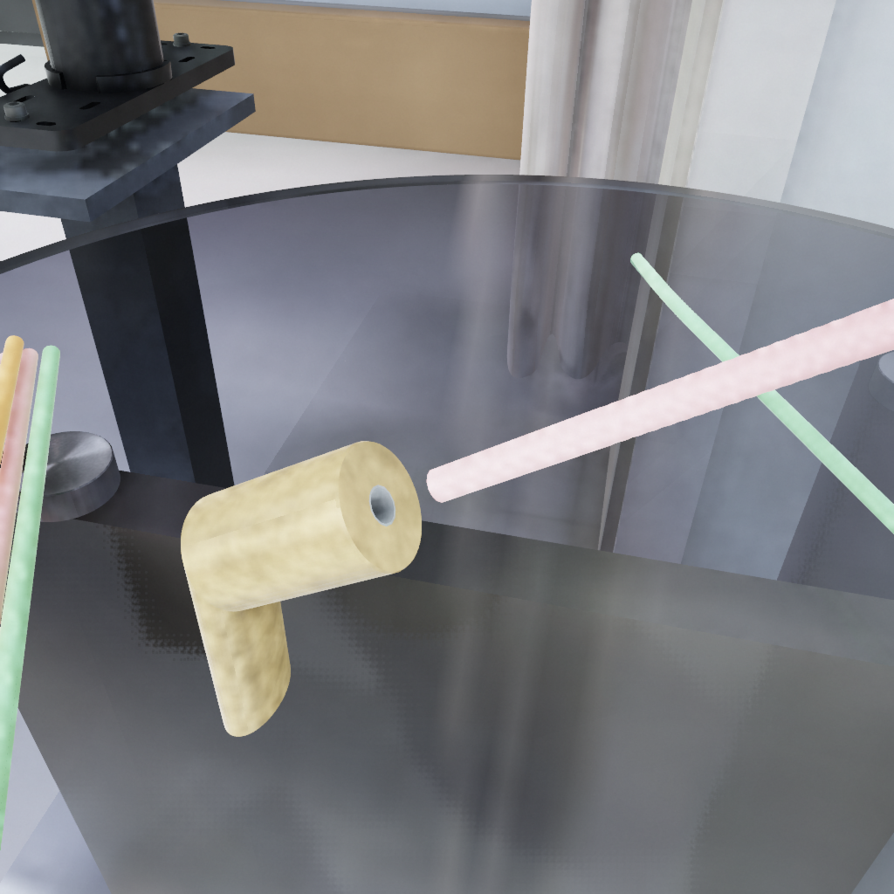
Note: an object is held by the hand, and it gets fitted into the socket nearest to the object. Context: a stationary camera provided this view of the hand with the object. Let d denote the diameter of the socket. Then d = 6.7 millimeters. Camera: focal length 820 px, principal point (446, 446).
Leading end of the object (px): (437, 485)
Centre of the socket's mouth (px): (382, 505)
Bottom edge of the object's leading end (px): (443, 502)
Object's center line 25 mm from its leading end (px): (564, 440)
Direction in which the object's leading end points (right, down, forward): [-0.79, 0.30, 0.54]
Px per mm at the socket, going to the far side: 3.3
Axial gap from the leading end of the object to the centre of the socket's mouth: 12.4 mm
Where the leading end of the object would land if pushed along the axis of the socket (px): (380, 502)

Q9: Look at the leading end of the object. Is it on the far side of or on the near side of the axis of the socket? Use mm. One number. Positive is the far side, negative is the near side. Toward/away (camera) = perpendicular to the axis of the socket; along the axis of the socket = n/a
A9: -0.4

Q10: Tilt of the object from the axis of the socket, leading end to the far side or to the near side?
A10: Far side

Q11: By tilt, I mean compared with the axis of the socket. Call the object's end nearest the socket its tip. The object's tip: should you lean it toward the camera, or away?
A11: toward

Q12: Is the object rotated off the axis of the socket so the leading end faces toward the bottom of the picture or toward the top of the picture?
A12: Down

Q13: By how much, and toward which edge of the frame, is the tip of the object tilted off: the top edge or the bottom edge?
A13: 2.2° toward the bottom edge

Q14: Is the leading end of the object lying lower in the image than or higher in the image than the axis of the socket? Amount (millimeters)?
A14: 0.6 mm higher
